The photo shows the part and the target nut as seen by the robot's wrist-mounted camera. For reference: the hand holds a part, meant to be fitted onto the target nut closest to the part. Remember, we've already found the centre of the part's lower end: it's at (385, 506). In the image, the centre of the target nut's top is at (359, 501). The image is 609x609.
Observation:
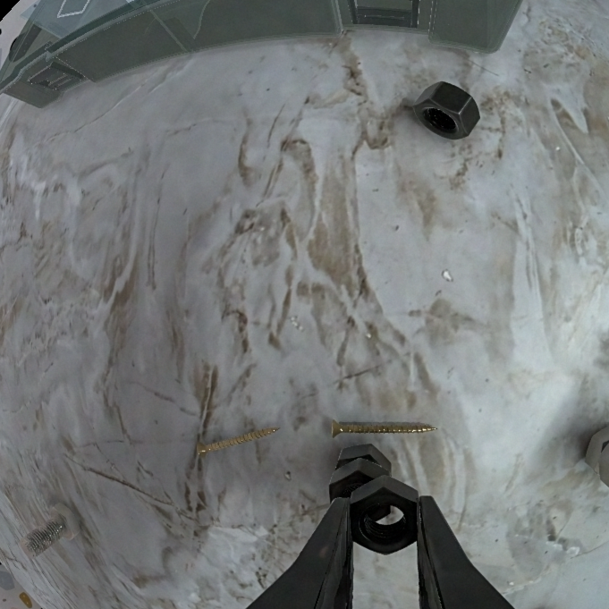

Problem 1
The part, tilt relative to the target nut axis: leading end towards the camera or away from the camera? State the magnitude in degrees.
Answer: Away, 7 deg

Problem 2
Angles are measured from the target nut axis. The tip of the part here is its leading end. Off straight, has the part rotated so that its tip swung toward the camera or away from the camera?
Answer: Away from the camera

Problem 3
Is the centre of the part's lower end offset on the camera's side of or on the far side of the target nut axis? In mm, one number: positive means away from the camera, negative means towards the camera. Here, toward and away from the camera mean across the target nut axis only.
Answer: -3

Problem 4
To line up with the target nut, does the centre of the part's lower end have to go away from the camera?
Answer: Yes
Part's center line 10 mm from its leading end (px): (384, 521)
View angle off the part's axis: 27 deg
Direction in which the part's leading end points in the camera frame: [0.04, -0.01, 1.00]
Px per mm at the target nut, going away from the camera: 2.4
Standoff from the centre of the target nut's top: 6 mm
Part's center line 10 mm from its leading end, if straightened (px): (384, 524)
